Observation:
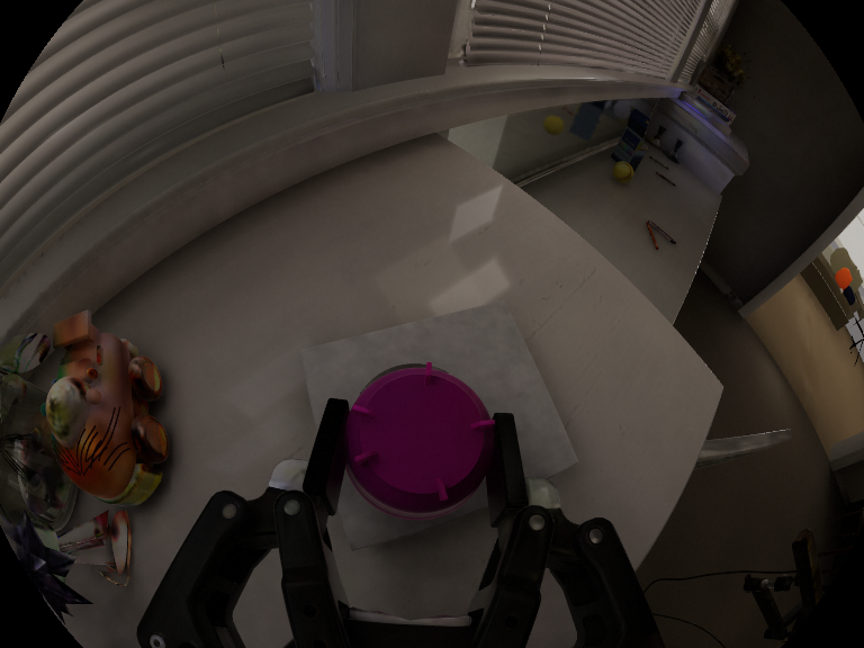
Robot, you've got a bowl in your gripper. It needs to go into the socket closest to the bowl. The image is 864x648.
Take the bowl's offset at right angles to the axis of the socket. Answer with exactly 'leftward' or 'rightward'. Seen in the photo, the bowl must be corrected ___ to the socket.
rightward
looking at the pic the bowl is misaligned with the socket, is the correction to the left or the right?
to the right
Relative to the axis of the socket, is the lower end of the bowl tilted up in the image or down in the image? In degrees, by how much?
1.4° down
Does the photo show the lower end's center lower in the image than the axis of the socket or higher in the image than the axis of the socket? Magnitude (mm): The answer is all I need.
14.9 mm lower
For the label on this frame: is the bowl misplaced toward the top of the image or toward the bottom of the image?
Bottom
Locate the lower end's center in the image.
x=416, y=447
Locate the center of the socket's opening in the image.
x=416, y=423
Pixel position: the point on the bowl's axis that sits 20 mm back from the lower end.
x=420, y=438
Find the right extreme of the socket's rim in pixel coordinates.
x=480, y=424
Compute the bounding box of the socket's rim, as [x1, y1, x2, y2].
[351, 363, 480, 488]
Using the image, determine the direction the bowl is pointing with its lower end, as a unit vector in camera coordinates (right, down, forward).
[-0.10, 0.51, 0.86]
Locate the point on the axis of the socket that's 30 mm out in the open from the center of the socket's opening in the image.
x=422, y=408
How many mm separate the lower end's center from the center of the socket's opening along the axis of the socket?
Can't tell exactly when looking along the axis: probably 10 to 27 mm. A side view would settle it.
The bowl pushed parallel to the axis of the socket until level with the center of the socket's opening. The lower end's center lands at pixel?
x=413, y=453
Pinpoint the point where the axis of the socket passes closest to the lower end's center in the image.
x=421, y=412
